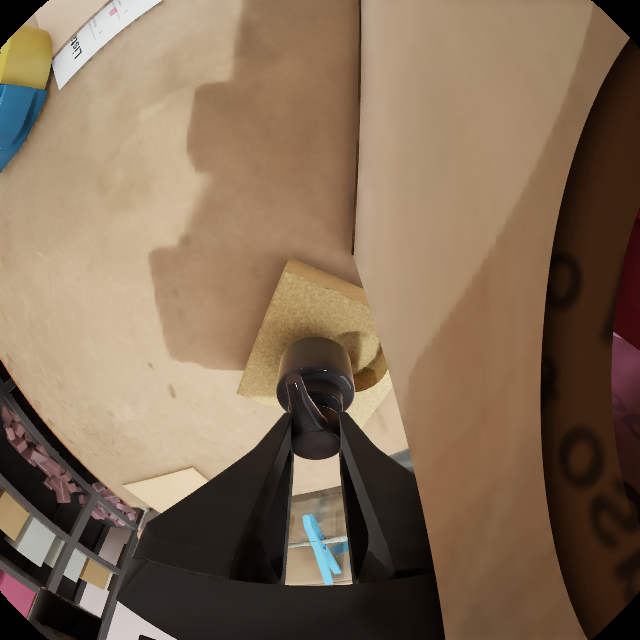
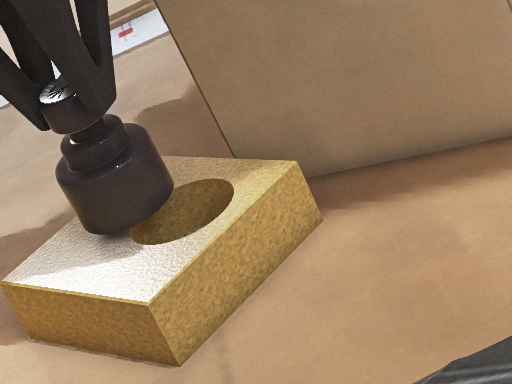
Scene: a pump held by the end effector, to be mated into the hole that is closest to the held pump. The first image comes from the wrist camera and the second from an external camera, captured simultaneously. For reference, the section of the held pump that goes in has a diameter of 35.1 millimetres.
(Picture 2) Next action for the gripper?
Swing the pump's back end 4.1° further from the camera, pivoting on its leading end. Move the pump 15.1 mm to the right and 12.9 mm nearer to the camera. Then slide it straight in.
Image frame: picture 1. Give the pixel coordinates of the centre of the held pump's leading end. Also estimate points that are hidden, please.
(315, 366)
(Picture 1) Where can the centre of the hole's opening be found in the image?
(353, 364)
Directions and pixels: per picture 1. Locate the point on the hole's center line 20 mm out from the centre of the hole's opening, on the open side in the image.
(357, 387)
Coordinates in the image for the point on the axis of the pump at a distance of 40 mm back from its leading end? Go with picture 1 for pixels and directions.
(315, 428)
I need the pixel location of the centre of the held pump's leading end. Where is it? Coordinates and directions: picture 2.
(127, 202)
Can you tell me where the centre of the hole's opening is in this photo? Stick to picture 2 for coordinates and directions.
(181, 211)
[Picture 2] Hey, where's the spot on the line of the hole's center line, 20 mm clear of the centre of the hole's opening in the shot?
(157, 162)
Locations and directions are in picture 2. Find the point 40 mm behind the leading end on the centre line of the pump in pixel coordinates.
(76, 109)
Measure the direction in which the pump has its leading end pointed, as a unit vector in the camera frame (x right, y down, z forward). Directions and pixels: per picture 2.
[0.38, 0.78, 0.49]
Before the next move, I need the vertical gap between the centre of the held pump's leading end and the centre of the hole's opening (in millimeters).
6.4 mm
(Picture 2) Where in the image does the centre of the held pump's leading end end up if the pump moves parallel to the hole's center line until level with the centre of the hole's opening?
(135, 216)
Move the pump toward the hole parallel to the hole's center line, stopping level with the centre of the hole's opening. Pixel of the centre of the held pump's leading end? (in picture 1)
(315, 359)
